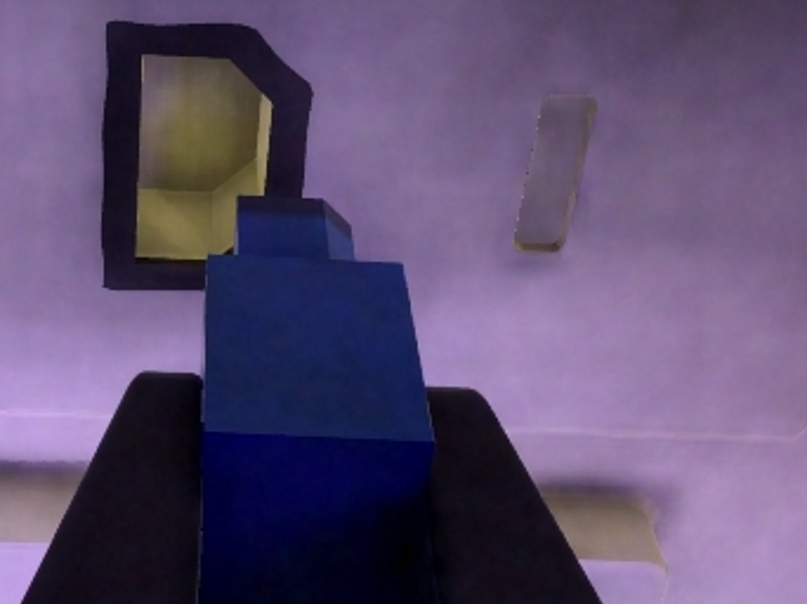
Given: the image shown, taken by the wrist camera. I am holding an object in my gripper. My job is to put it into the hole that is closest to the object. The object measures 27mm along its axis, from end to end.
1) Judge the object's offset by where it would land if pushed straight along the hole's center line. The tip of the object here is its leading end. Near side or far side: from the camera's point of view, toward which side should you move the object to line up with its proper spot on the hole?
Near side
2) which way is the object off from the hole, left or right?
right
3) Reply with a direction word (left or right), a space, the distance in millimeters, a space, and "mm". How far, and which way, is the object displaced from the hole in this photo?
right 5.5 mm
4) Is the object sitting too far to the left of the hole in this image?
No
